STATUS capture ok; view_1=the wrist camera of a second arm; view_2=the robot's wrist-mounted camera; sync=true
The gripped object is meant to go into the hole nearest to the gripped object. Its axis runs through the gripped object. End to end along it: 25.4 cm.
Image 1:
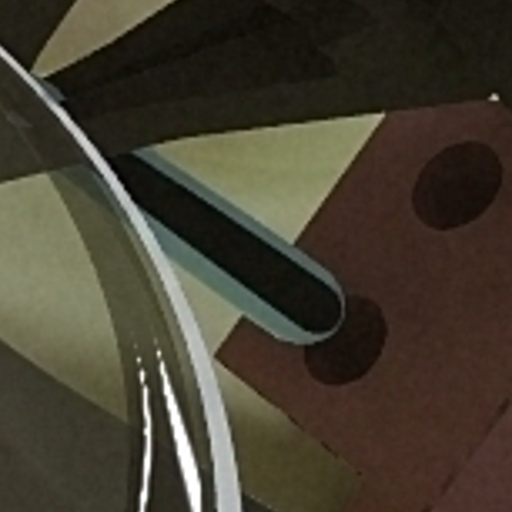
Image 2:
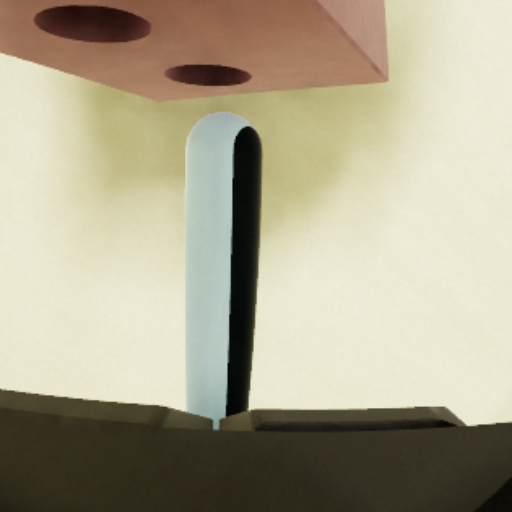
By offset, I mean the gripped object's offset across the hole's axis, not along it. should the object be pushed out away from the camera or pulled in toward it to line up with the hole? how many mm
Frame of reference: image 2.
pushed out away from the camera, 3.2 mm

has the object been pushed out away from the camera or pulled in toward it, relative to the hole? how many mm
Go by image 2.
pulled in toward the camera, 3.2 mm

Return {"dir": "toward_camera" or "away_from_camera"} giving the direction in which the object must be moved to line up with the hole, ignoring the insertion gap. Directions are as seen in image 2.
{"dir": "away_from_camera"}

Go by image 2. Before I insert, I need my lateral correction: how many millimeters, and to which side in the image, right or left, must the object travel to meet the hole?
3.2 mm, left

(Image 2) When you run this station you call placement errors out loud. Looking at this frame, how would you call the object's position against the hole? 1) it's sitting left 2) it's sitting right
2

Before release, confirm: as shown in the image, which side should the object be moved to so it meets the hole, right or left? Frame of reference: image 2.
Left

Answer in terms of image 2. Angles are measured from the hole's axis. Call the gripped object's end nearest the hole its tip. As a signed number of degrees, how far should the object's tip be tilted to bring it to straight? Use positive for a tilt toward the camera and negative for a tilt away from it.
+5°

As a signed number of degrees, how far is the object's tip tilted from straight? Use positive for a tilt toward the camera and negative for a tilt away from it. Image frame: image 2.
-5°
